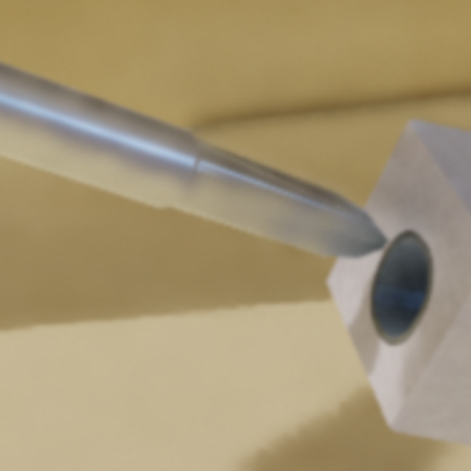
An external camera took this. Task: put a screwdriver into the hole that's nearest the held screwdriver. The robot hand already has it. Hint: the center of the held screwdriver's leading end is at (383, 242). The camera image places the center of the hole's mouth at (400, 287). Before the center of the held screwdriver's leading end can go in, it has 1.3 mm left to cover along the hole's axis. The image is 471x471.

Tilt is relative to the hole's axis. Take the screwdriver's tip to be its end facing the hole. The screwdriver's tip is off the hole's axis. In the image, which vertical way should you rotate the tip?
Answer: Up
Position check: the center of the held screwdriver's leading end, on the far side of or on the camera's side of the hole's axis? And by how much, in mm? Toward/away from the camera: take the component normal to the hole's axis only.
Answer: 2.0 mm to the far side
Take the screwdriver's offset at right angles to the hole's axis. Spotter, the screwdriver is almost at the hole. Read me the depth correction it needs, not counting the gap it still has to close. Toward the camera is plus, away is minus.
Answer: +2.0 mm
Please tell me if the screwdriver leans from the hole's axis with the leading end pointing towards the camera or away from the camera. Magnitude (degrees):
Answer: 12 degrees away
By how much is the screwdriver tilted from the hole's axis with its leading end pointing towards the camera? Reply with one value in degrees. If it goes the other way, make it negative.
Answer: -12
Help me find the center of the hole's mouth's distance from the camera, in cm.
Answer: 10.3 cm
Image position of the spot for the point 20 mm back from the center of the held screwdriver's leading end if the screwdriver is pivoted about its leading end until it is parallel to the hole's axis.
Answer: (164, 196)
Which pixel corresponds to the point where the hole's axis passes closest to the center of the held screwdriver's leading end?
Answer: (385, 284)
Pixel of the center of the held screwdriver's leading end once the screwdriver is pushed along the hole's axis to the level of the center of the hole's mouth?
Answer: (397, 245)
